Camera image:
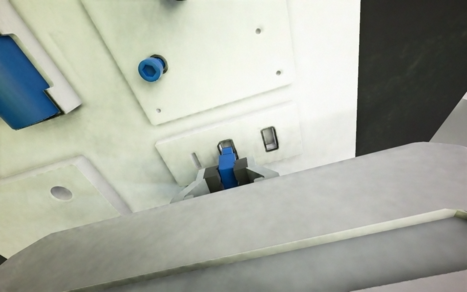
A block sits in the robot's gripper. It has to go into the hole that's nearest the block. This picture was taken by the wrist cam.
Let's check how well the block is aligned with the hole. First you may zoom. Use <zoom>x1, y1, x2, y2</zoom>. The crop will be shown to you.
<zoom>170, 110, 270, 210</zoom>
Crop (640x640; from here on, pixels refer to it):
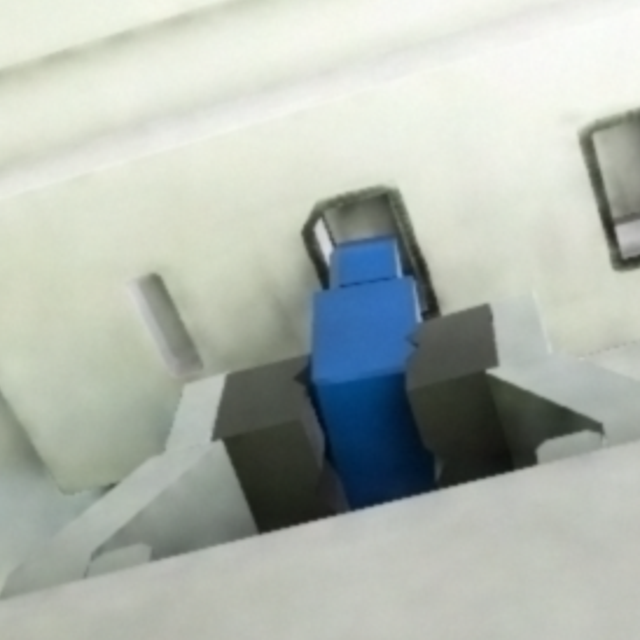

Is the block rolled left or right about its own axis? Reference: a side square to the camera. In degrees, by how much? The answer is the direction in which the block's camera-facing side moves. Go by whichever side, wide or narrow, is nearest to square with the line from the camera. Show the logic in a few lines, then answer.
Across its leading end, its midline runs from (339, 299) to (405, 289)
Square to the camera, that would run from (338, 296) to (405, 292)
So it's rolled about 7° left
Answer: 7° left

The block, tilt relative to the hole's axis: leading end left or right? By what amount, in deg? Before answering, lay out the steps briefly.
Leading end at (372, 294)
20 mm back along its center line: (377, 398)
If it were straight, that would be at (379, 399)
The difference has a component of 1.9 px left
At about 9.17 px/mm, that's 1.9 / 9.17 = 0.2 mm
Its tail end leans asin(0.2 / 20) = 1° that way, so its leading end points right
Answer: 1° right

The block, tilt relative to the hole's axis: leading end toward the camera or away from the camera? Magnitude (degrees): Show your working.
Leading end at (372, 294)
20 mm back along its center line: (377, 398)
If it were straight, that would be at (379, 399)
The difference has a component of 1.6 px toward the camera
At about 7.11 px/mm, that's 1.6 / 7.11 = 0.2 mm
Its tail end leans asin(0.2 / 20) = 1° that way, so its leading end points away from the camera
Answer: 1° away

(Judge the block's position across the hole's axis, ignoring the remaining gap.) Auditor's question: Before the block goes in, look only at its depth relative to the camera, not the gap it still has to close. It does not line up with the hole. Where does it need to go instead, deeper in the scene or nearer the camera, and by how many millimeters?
Deeper in the scene, 4.8 mm

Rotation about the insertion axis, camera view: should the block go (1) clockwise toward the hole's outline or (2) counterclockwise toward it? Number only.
2

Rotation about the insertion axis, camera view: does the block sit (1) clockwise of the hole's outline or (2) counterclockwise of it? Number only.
1

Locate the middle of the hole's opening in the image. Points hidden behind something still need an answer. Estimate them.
(370, 265)

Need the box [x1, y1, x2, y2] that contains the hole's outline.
[314, 195, 426, 328]

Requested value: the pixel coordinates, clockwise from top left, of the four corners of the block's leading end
(326, 244), (394, 233), (415, 341), (351, 352)

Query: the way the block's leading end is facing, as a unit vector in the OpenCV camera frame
[-0.05, -0.53, 0.85]

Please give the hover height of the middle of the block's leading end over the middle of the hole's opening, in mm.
13.5

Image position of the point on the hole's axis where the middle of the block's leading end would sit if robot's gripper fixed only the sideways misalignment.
(374, 326)

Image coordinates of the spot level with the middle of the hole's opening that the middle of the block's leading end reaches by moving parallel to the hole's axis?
(367, 234)
